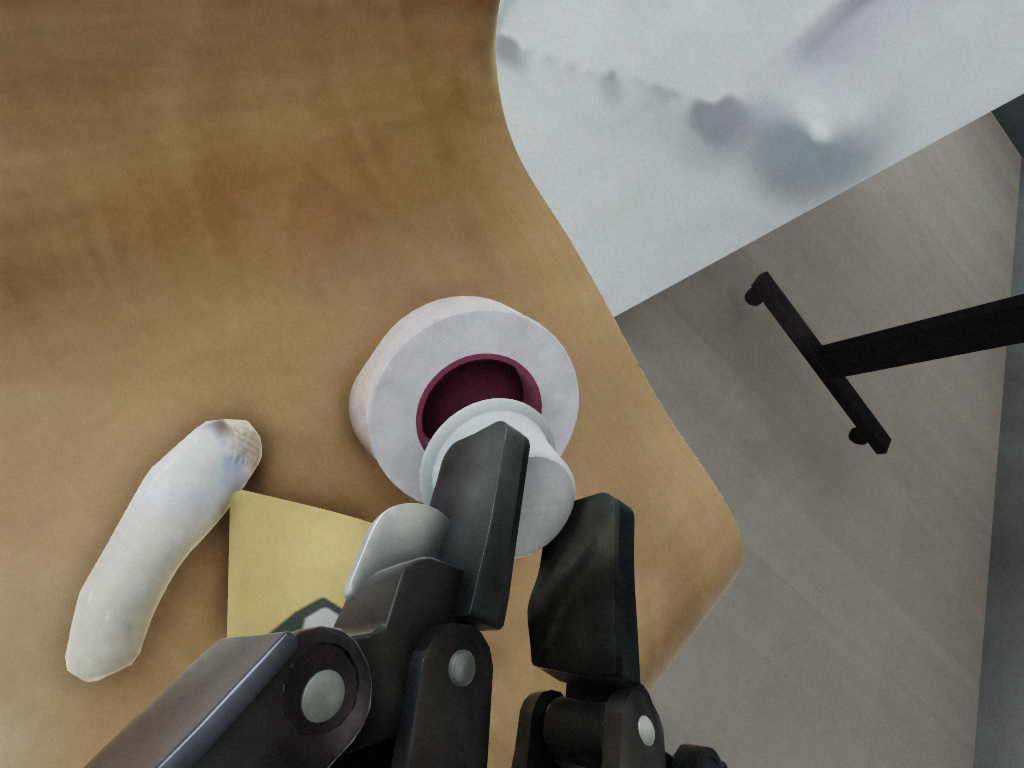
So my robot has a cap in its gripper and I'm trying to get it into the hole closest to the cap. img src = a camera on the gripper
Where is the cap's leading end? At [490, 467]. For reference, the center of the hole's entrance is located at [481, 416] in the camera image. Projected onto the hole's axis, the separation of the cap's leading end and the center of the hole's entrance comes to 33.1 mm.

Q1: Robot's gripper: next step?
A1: Swing the cap's rear end 4° to the left and 3° toward the bottom of the picture, pivoting on its leading end. Move the cap 0.007 m to the right. Then push it straight in.
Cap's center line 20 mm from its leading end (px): [521, 503]
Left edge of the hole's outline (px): [421, 424]
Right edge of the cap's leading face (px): [555, 453]
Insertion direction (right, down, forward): [-0.33, -0.32, 0.89]
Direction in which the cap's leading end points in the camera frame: [-0.40, -0.26, 0.88]
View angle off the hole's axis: 28°
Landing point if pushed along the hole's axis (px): [462, 419]
